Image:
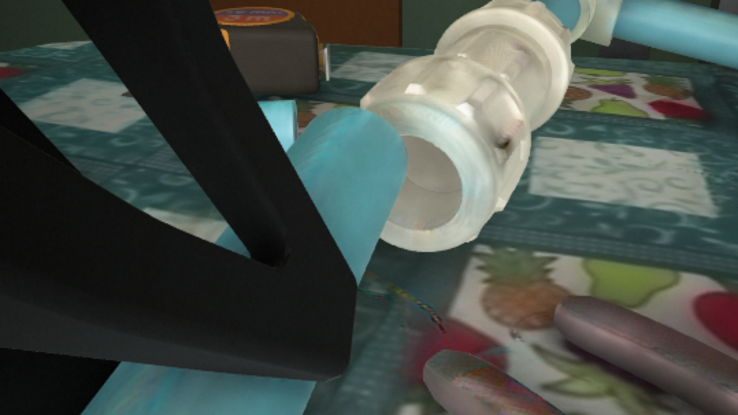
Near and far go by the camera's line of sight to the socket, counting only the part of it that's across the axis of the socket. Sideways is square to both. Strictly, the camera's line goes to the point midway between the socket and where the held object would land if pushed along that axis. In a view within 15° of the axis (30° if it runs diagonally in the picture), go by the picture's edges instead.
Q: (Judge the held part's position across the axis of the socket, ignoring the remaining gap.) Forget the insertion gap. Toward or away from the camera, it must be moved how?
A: Away from the camera
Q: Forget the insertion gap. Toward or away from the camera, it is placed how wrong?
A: Too much toward the camera
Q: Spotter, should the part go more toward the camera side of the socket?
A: No
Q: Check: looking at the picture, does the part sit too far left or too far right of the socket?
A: Too far left
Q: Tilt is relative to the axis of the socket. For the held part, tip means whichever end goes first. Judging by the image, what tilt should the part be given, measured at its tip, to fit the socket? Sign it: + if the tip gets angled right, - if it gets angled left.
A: 8°
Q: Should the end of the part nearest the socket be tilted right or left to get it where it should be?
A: right
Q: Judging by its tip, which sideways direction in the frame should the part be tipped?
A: Right
